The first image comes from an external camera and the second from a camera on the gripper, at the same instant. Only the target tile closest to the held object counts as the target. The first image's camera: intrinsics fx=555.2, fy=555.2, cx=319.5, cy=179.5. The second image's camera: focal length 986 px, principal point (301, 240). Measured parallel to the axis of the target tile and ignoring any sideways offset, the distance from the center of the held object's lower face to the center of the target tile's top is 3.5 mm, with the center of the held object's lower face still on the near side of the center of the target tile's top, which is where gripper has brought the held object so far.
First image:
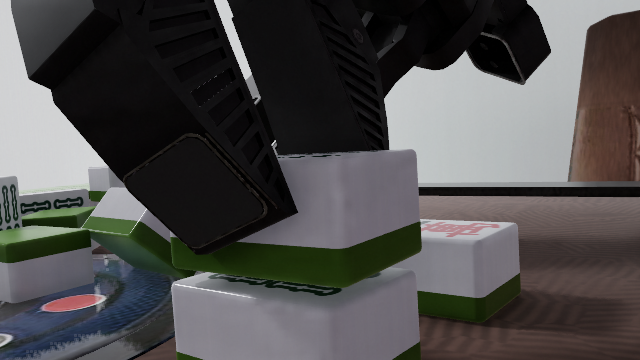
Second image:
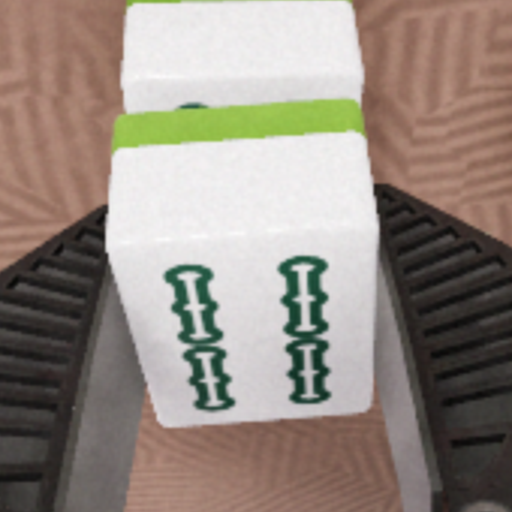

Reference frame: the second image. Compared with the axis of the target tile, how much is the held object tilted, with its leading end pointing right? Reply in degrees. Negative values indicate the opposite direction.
0
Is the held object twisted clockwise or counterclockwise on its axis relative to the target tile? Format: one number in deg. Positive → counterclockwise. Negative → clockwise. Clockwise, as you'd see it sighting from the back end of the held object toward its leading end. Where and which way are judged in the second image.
+4
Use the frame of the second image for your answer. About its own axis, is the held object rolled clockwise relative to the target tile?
No
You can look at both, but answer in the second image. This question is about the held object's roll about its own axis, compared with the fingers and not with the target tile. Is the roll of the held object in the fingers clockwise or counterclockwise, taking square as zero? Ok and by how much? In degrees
0 degrees
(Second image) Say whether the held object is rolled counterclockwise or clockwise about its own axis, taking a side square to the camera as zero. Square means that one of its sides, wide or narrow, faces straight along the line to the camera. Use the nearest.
Counterclockwise
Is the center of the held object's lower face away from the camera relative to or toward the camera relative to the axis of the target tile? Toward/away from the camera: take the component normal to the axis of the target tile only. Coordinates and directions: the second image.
Away
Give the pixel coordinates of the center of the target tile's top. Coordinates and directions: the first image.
(291, 275)
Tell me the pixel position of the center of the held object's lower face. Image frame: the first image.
(297, 261)
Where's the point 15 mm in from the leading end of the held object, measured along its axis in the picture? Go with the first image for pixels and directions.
(293, 198)
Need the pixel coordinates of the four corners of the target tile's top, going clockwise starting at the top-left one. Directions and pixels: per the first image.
(166, 281), (268, 252), (420, 268), (327, 309)
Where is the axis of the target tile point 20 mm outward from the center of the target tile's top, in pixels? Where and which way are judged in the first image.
(285, 192)
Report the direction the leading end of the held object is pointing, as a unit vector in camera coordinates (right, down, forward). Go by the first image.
[0.06, 1.00, 0.07]
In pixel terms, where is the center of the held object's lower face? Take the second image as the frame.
(249, 213)
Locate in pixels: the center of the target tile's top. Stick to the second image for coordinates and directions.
(245, 190)
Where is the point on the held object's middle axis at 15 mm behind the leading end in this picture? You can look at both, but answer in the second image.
(252, 287)
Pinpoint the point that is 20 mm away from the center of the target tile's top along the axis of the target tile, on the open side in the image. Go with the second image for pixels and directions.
(250, 288)
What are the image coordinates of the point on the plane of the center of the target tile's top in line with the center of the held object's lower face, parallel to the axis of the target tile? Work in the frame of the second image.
(248, 197)
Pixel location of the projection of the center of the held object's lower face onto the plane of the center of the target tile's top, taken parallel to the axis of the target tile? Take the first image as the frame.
(298, 275)
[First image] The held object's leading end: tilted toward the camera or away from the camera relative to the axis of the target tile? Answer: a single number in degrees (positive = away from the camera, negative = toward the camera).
0
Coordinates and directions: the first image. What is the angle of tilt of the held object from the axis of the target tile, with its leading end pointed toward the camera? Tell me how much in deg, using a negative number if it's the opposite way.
0
